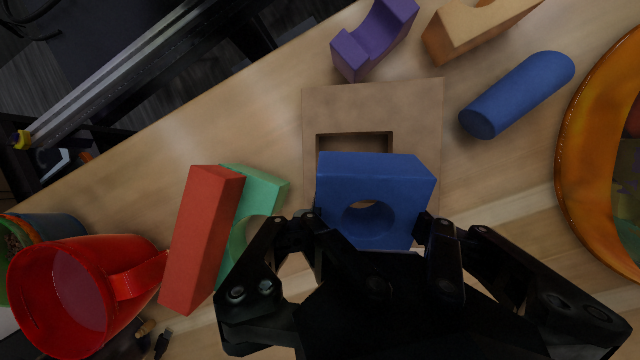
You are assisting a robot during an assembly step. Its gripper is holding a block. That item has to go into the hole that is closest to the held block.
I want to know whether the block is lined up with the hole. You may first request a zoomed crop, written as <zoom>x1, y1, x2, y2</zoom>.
<zoom>240, 100, 430, 290</zoom>
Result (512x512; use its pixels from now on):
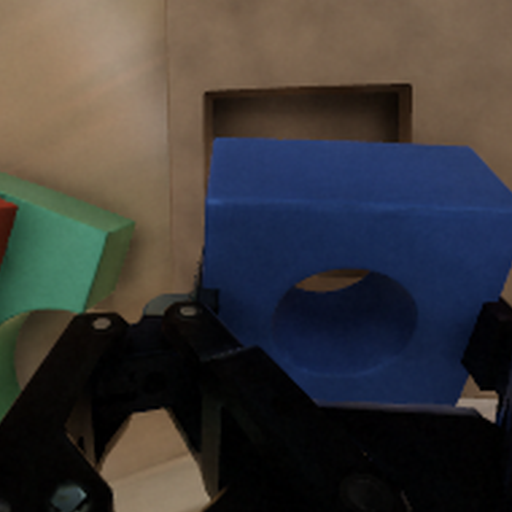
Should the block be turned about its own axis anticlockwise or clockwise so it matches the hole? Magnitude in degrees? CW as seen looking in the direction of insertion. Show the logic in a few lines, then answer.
Across its leading end, its midline runs from (210, 242) to (440, 250)
Matched to the hole, that would run from (210, 249) to (442, 243)
So it's rolled about 5° clockwise
So: anticlockwise, 5 deg
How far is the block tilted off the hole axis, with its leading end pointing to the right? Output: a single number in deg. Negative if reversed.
-5
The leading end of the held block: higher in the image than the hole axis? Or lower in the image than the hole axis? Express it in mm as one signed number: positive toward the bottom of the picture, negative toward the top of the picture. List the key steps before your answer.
Leading end at (325, 246), hole at (304, 190)
Gap along the axis ≈ 25.8 mm
Pushed straight in, it lands at (320, 235)
Its miss has a component of 44.9 px toward the bottom of the picture
Scale that way ≈ 2.63 px/mm
Offset = 44.9 / 2.63 = 17.1 mm
So: 17.1
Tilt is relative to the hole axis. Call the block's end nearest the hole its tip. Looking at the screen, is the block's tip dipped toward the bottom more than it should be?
No
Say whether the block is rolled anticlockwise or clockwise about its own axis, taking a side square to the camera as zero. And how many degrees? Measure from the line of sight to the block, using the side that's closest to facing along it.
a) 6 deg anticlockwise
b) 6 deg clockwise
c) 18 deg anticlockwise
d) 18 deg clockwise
d
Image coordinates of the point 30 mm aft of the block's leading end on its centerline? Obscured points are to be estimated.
(339, 307)
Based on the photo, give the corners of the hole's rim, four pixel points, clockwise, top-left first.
(201, 90), (412, 81), (409, 292), (205, 289)
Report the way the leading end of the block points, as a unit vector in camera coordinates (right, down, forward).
[0.04, -0.52, 0.85]
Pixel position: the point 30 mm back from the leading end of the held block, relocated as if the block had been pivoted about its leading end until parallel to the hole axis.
(332, 263)
